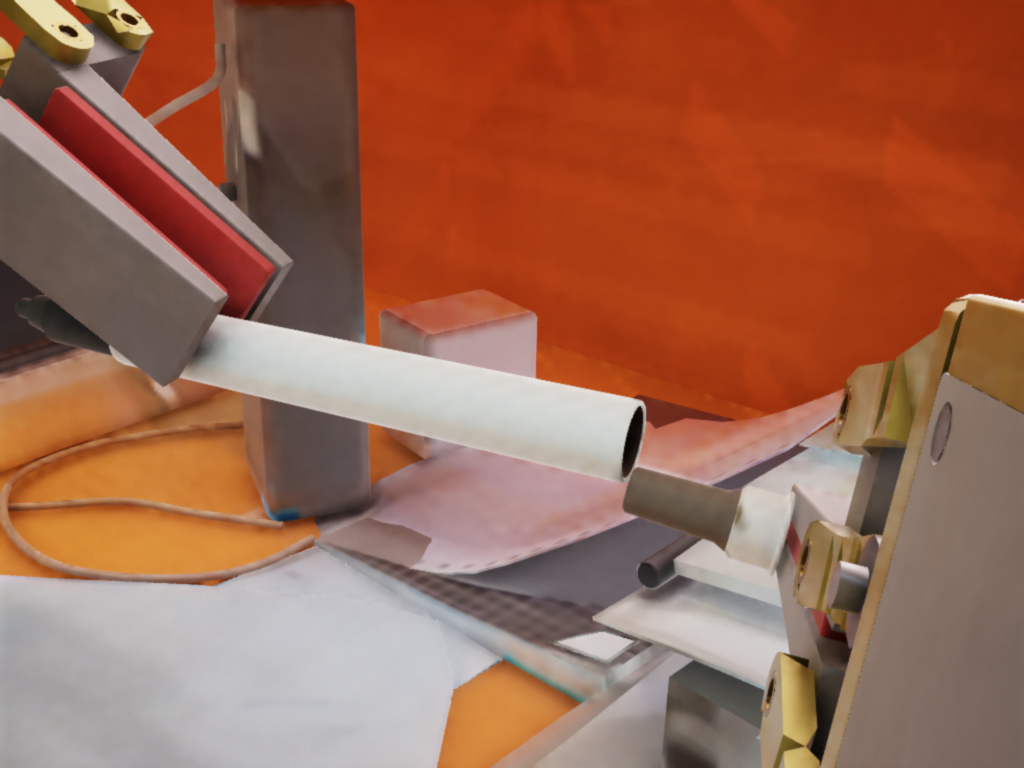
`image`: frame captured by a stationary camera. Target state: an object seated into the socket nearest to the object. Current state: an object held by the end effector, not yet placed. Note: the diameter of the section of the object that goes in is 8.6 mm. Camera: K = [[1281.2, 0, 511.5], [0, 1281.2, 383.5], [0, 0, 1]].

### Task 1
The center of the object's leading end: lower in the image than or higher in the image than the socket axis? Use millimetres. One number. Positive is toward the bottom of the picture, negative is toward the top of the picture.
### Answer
8
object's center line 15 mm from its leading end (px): (712, 513)
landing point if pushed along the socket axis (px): (620, 486)
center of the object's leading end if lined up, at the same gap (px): (640, 443)
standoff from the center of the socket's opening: 1 mm
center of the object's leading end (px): (627, 488)
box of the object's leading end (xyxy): [621, 465, 634, 511]
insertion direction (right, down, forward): [-0.93, -0.19, 0.32]
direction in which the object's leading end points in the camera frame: [-0.95, -0.28, 0.17]
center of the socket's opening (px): (633, 442)

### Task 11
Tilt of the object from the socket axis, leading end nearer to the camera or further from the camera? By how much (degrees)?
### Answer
9 degrees nearer

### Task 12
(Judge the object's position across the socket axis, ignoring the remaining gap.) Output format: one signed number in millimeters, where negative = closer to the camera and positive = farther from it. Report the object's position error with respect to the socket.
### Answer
-2
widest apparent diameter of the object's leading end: 48 px
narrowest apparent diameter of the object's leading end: 3 px

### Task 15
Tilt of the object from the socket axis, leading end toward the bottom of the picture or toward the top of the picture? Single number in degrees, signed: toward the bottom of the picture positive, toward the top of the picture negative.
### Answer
-4

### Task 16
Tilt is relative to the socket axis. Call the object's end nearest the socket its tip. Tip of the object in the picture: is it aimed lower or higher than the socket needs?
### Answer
higher
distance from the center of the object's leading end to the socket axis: 8 mm
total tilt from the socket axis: 10 degrees
